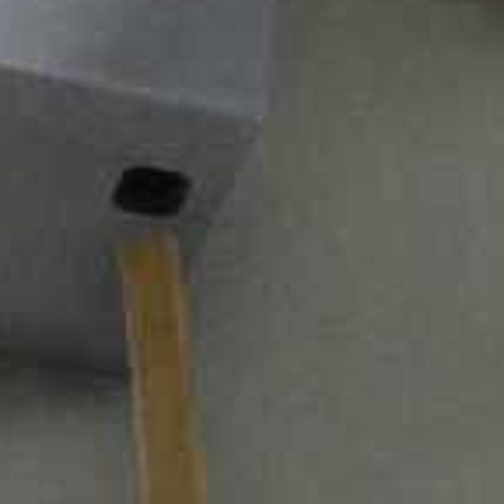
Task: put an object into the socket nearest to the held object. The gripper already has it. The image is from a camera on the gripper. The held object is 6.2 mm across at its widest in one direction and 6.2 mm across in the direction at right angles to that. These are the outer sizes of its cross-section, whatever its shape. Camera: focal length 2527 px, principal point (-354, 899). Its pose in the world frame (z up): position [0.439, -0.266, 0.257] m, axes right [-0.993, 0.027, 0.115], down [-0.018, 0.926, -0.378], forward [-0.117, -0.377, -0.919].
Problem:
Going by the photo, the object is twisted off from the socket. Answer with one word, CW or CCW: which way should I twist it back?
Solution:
CW
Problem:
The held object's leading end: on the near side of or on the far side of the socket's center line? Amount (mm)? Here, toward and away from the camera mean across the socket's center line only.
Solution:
near side, 0.5 mm
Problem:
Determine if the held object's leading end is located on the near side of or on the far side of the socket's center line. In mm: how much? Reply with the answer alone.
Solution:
near side, 0.5 mm
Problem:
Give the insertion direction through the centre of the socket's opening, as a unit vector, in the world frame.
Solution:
[-0.18, -0.98, 0.00]
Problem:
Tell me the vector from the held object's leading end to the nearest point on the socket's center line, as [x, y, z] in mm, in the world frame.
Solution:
[0.2, 0.0, -0.6]
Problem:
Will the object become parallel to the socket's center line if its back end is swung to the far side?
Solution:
yes
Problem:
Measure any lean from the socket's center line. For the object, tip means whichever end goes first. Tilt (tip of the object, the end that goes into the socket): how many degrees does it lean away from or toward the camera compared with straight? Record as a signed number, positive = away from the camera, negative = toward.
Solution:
4°
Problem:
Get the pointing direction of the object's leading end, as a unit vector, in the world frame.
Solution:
[-0.05, -0.99, -0.11]
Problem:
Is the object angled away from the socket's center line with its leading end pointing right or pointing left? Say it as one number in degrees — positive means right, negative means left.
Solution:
-9
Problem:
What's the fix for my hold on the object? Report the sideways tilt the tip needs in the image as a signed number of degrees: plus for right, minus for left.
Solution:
9°
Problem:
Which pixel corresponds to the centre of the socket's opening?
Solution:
(151, 192)
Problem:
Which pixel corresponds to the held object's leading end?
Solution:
(148, 251)
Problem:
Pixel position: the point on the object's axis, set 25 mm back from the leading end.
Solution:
(168, 430)
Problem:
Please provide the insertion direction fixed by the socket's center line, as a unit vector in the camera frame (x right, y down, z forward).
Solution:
[0.15, -0.91, 0.39]
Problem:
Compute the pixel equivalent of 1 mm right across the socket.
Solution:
9.1
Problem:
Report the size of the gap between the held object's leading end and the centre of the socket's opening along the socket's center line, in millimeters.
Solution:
8.5 mm
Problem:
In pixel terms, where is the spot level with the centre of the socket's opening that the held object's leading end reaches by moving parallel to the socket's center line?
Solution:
(154, 189)
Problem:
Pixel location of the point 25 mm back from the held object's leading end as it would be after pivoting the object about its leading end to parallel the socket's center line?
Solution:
(130, 441)
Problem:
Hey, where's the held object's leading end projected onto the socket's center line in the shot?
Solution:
(145, 254)
